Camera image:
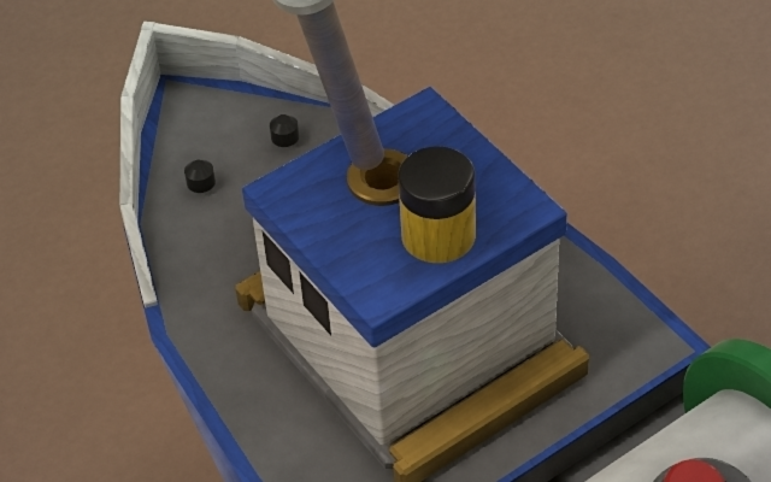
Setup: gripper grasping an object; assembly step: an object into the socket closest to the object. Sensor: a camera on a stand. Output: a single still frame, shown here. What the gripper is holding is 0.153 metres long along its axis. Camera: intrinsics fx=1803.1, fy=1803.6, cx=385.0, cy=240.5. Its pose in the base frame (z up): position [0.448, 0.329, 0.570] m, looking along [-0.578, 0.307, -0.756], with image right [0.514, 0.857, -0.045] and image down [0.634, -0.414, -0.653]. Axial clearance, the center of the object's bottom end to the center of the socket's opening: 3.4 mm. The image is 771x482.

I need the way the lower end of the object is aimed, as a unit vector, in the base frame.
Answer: [-0.15, 0.23, -0.96]
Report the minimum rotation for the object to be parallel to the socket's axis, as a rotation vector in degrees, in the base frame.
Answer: [-13, -9, 0]
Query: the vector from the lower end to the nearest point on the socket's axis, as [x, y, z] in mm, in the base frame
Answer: [3.0, 1.8, 0.0]
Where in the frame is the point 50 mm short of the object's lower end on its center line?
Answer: (327, 44)
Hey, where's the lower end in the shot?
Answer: (368, 158)
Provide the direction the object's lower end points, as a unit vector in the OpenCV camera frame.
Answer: [0.16, 0.44, 0.88]
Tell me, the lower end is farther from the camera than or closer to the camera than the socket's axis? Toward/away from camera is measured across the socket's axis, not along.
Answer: farther
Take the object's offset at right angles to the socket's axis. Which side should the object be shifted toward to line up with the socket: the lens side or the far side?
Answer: the lens side
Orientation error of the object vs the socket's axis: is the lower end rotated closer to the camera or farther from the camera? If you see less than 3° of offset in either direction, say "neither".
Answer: farther
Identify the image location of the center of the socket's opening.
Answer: (382, 173)
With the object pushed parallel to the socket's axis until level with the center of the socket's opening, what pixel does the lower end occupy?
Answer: (369, 168)
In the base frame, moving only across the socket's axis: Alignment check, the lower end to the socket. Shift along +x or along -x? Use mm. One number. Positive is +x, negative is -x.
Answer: 3.0
